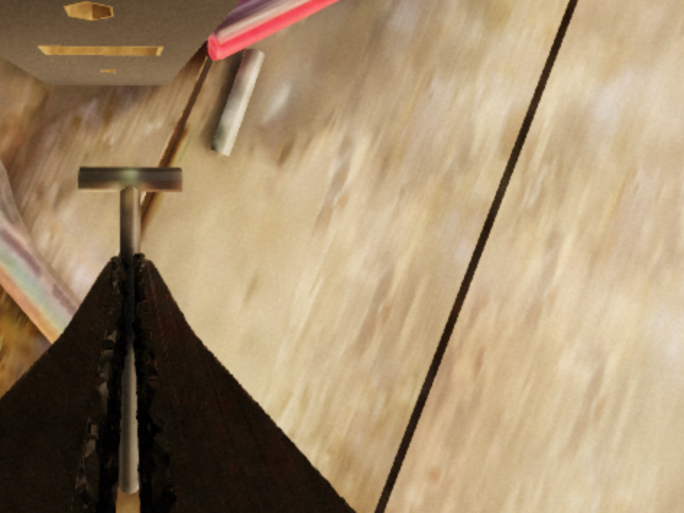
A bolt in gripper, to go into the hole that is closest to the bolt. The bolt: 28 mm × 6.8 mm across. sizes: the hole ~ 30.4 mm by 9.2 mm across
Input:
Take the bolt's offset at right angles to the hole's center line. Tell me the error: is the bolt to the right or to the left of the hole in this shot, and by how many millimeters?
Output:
To the right, 8.2 millimeters
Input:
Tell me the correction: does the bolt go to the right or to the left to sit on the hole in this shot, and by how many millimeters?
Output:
To the left, 8.2 millimeters
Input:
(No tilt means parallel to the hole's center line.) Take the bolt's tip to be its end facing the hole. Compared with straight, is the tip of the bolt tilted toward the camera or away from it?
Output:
The tip is tilted 2° away from the camera.
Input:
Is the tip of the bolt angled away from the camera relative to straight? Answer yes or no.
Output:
yes
